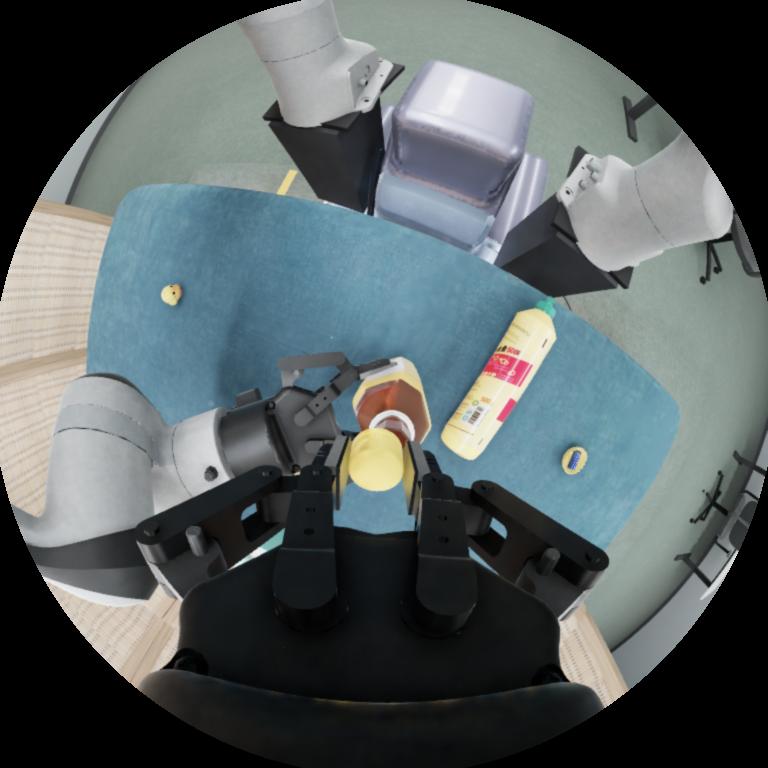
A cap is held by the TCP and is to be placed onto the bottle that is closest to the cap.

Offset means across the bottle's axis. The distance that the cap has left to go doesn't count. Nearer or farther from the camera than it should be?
farther

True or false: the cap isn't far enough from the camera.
False

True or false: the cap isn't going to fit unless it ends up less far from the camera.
True

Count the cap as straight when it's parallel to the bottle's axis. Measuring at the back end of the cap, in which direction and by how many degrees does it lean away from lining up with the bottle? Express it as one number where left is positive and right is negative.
-4.4°

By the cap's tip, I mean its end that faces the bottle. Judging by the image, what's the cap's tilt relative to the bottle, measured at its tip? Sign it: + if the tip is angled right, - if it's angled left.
-4.4°

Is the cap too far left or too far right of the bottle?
left

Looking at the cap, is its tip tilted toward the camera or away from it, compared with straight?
toward
